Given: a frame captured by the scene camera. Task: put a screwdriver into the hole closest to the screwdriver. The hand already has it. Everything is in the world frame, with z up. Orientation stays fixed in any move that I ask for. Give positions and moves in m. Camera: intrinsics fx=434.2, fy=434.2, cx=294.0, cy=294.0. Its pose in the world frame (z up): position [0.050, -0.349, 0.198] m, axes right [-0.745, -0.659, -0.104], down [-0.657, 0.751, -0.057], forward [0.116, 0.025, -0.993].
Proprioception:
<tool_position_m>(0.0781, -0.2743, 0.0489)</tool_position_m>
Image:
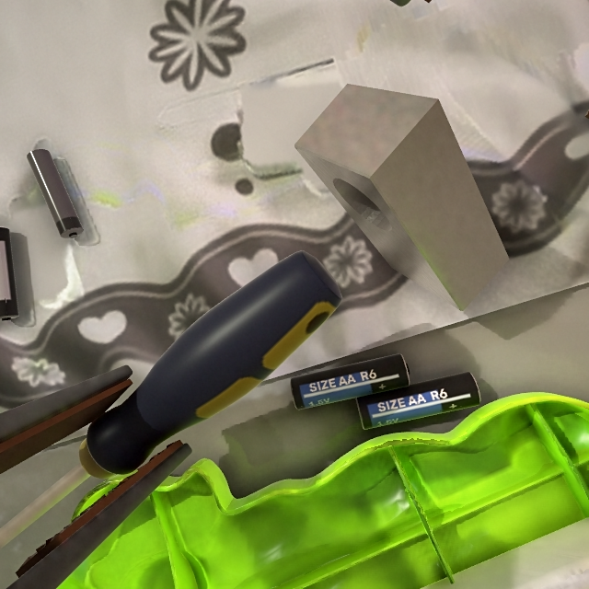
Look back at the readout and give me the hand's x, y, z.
(0.0781, -0.2743, 0.0489)
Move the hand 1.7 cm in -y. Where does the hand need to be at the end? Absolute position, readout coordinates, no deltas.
(0.0781, -0.2913, 0.0489)
